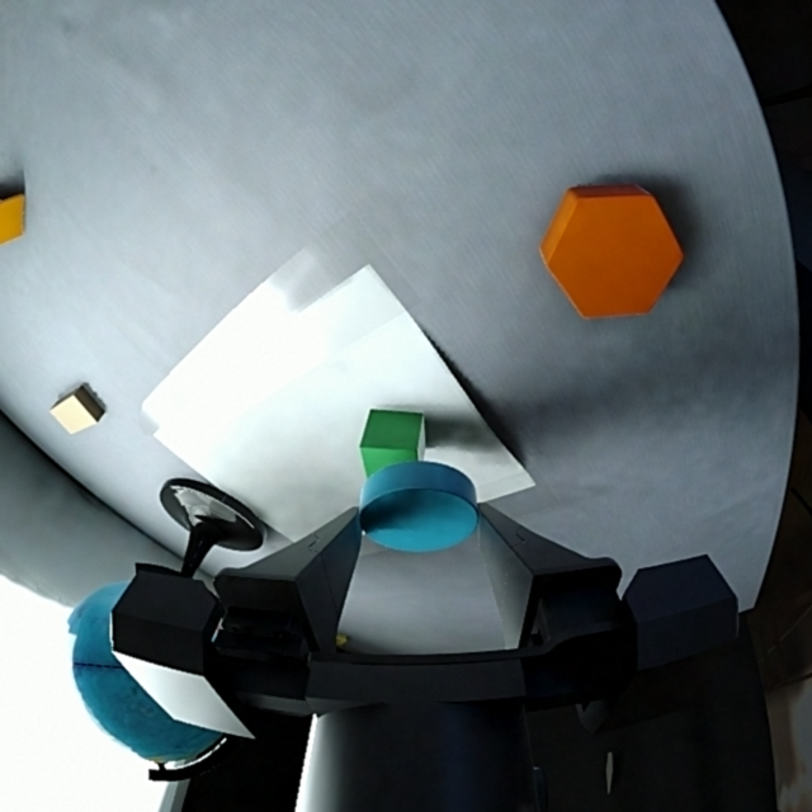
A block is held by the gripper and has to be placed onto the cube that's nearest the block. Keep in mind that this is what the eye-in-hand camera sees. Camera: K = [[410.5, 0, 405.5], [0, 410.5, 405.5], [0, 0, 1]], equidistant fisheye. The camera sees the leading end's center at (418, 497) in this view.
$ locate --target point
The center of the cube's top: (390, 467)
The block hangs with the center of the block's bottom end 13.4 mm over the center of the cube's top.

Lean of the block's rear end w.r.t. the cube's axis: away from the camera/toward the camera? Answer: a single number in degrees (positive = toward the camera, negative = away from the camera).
2

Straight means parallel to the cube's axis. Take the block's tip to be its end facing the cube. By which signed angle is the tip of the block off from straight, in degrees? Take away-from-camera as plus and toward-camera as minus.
+2°

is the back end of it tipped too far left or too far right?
right

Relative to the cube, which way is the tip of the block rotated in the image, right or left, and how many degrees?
Left, 7 degrees
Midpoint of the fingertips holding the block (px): (421, 511)
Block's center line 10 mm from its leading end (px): (418, 515)
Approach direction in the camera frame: [0.14, -0.67, 0.73]
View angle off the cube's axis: 52°
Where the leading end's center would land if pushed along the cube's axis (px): (422, 473)
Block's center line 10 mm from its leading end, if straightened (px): (415, 515)
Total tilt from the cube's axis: 7°
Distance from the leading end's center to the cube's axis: 15.1 mm
